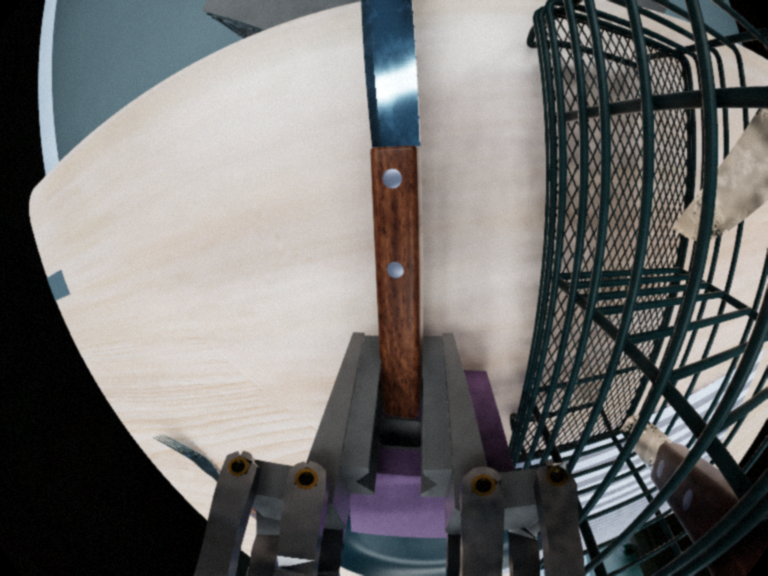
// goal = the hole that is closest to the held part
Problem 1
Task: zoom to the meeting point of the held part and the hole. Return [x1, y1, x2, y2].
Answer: [300, 310, 490, 500]
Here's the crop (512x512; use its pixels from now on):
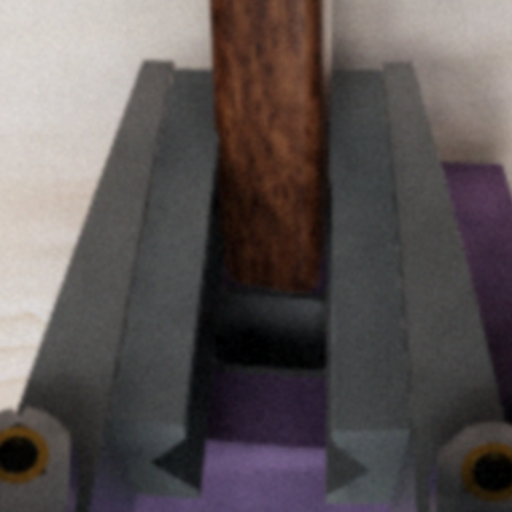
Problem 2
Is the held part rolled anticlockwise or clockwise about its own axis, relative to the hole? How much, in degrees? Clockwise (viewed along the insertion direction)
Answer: clockwise, 11.3 degrees
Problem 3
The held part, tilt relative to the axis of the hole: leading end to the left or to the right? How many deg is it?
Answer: right, 5.2 degrees
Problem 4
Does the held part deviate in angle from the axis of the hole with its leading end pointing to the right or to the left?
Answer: right
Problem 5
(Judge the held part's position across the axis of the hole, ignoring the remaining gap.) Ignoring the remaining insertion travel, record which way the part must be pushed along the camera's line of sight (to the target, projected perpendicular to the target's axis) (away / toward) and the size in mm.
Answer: Toward, 11 mm
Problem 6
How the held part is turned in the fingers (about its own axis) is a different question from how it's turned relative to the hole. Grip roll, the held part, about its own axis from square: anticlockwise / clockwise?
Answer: clockwise
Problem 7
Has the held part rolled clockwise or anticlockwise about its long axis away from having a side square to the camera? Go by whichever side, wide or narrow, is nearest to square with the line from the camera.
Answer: clockwise
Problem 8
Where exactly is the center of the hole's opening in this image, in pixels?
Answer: [274, 330]
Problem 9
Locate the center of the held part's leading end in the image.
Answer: [275, 275]
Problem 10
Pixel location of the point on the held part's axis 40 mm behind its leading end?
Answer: [272, 47]
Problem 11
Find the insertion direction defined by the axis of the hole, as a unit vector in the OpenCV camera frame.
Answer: [-0.05, 0.93, 0.37]
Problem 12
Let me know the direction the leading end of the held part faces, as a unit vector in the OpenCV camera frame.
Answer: [0.04, 0.93, 0.37]
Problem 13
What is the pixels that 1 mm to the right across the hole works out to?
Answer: 7.0
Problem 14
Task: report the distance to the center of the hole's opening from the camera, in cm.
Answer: 12.7 cm
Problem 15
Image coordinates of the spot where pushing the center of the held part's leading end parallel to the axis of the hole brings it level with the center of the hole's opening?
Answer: [275, 280]
